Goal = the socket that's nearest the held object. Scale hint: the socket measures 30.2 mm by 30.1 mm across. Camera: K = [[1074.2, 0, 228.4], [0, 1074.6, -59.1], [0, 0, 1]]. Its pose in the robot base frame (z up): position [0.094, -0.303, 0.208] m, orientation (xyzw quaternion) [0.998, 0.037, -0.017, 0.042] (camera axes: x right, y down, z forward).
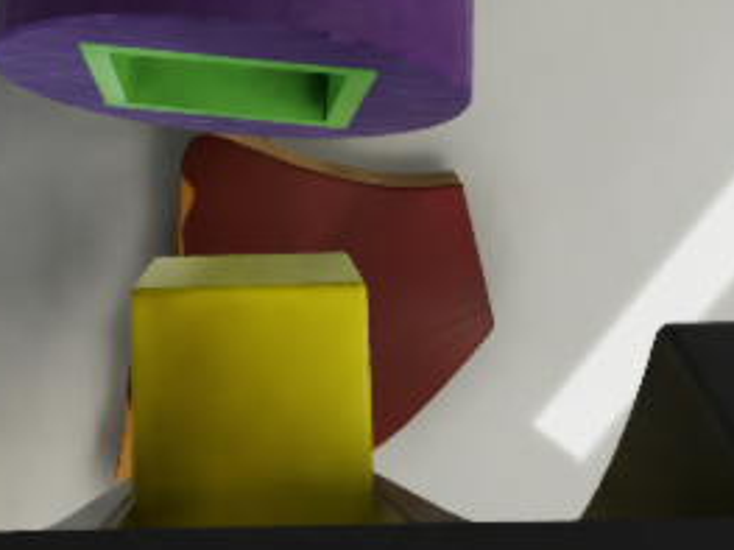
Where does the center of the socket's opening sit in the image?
(226, 90)

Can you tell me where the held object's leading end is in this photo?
(249, 268)

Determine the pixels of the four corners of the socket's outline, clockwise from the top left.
(107, 52), (347, 75), (325, 122), (127, 103)

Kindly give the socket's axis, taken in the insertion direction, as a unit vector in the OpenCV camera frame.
[0.09, -0.93, 0.35]

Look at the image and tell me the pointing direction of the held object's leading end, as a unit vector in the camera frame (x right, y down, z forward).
[-0.03, -0.99, 0.16]

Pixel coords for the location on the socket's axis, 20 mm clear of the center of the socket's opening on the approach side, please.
(212, 239)

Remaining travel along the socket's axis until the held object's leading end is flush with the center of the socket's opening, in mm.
22.9 mm

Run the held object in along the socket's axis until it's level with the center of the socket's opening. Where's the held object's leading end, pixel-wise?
(263, 101)

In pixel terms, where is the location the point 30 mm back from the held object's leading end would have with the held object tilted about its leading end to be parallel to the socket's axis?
(228, 517)

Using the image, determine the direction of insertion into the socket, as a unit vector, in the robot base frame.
[0.01, 0.90, -0.43]

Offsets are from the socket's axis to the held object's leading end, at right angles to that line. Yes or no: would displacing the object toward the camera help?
Yes

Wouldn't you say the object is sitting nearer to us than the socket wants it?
No

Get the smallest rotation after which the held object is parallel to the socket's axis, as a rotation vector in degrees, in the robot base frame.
[-12, -3, -6]

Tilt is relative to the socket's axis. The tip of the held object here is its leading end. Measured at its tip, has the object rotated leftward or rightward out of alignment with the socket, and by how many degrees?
Leftward, 7.1°

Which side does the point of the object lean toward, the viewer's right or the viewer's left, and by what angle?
The viewer's left, 7.1°

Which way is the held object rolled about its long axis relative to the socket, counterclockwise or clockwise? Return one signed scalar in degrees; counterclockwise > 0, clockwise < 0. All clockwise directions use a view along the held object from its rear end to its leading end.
2.0

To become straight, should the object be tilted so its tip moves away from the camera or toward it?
It should be tilted so its tip moves away from the camera.

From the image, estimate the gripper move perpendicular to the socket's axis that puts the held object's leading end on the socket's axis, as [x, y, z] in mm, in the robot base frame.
[-5.3, 2.2, 4.5]

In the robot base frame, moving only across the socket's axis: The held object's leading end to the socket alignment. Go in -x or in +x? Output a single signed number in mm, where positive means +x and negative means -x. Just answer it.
-5.3
